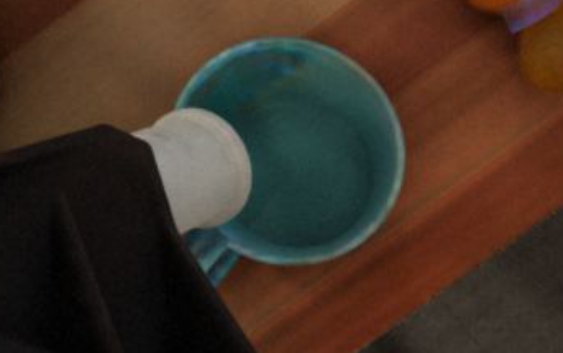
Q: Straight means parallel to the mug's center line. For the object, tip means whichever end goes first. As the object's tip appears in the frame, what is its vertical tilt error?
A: Tip tilted up
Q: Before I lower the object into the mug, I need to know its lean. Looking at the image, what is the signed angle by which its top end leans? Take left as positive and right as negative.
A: 23°
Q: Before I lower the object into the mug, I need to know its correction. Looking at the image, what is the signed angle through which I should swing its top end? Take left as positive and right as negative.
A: -23°
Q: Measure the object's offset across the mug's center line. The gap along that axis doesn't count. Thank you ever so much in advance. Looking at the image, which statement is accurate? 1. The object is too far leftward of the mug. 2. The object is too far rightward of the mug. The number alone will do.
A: 1
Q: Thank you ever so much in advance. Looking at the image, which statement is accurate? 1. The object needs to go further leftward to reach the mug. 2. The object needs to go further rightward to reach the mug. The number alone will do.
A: 2
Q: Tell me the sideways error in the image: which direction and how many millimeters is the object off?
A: Left, 19.6 mm
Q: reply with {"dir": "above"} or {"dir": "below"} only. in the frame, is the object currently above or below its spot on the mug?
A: {"dir": "below"}
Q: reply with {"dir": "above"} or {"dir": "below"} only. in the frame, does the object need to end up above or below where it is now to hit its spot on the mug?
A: {"dir": "above"}
